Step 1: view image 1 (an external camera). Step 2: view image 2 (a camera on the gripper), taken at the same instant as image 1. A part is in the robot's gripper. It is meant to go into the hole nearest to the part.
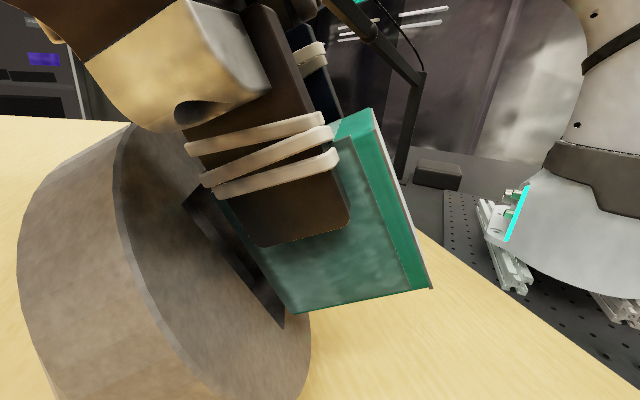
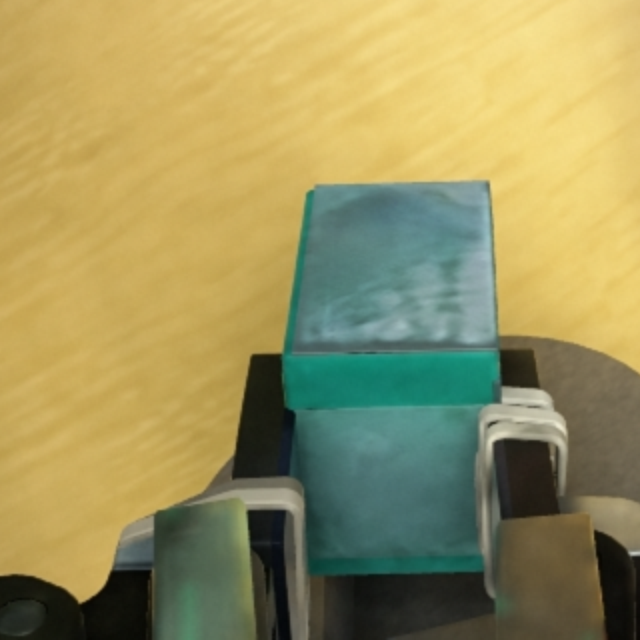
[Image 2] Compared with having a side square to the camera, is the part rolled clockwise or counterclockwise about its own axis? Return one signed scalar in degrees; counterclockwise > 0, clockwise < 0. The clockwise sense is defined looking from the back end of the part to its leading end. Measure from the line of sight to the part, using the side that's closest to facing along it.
-3

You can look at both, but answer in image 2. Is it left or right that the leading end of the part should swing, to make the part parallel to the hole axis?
right

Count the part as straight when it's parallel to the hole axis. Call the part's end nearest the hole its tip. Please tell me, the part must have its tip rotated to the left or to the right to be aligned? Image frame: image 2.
To the right.

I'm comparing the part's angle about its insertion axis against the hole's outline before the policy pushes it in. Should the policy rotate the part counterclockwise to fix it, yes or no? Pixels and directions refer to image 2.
Yes.

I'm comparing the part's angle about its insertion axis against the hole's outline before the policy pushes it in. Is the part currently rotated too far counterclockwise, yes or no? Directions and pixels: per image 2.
No.

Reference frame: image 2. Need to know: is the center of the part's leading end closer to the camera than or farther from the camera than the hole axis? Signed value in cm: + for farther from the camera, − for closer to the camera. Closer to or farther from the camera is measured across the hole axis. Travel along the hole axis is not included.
0.01

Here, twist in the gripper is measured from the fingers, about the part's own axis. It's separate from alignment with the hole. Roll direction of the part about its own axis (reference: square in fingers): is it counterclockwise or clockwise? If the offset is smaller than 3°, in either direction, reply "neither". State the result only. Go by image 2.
neither
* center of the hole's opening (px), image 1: (248, 243)
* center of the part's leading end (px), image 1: (271, 232)
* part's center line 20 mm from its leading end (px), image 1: (336, 211)
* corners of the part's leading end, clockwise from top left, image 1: (209, 193), (253, 155), (309, 255), (292, 317)
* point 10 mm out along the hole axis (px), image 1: (278, 228)
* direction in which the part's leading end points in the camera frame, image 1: [-0.90, 0.31, 0.31]
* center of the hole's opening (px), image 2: (422, 515)
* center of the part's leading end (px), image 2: (407, 477)
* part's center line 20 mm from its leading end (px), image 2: (400, 366)
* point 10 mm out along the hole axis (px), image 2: (401, 467)
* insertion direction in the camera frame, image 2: [0.28, 0.78, 0.55]
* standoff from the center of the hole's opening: 0.77 cm
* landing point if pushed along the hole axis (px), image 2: (423, 514)
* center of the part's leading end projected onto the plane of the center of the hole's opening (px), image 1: (248, 243)
